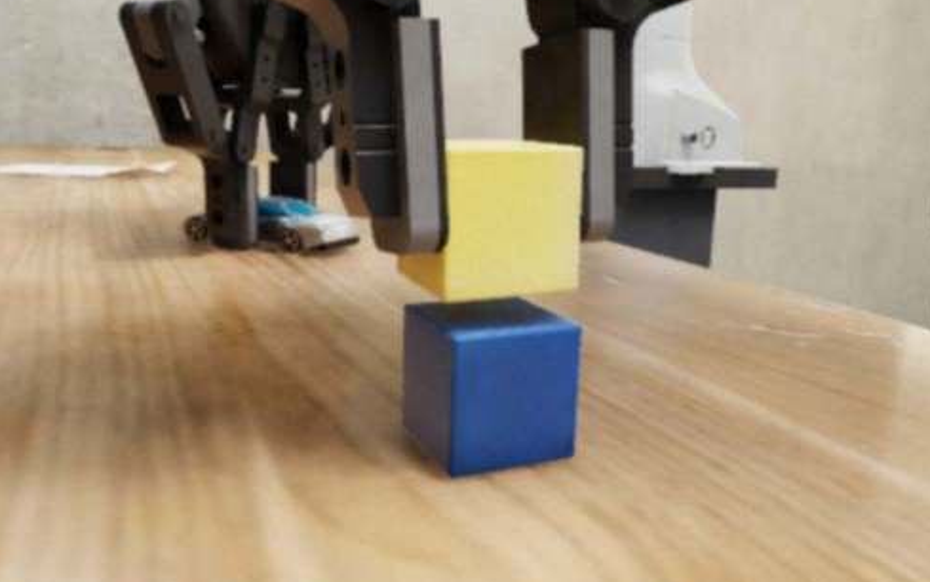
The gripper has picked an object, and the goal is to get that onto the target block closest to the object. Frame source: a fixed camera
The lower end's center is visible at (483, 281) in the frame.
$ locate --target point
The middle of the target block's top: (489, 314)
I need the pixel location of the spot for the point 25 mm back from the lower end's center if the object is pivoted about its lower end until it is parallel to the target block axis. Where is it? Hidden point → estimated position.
(488, 147)
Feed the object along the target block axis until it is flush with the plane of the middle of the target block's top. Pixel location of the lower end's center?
(482, 310)
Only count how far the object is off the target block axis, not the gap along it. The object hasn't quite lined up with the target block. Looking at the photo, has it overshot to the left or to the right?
It has overshot to the left.
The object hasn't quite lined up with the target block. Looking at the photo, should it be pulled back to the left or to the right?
It should be pulled back to the right.
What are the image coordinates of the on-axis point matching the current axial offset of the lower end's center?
(491, 284)
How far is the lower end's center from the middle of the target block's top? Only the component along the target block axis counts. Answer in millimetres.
5.6 mm
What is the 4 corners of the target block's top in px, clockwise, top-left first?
(401, 303), (518, 295), (585, 325), (454, 337)
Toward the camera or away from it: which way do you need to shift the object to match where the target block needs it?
Toward
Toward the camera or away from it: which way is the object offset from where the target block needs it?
Away
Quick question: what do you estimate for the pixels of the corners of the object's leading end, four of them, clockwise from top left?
(396, 272), (514, 264), (578, 291), (444, 304)
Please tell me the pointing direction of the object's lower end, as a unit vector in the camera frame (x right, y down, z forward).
[-0.02, 0.98, 0.20]
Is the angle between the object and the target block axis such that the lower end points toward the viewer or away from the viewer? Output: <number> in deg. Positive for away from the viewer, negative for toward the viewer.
+1.3
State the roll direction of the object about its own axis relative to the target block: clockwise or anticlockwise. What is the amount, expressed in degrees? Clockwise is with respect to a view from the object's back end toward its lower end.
Clockwise, 1.5°
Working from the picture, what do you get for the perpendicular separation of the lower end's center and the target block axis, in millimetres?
2.6 mm
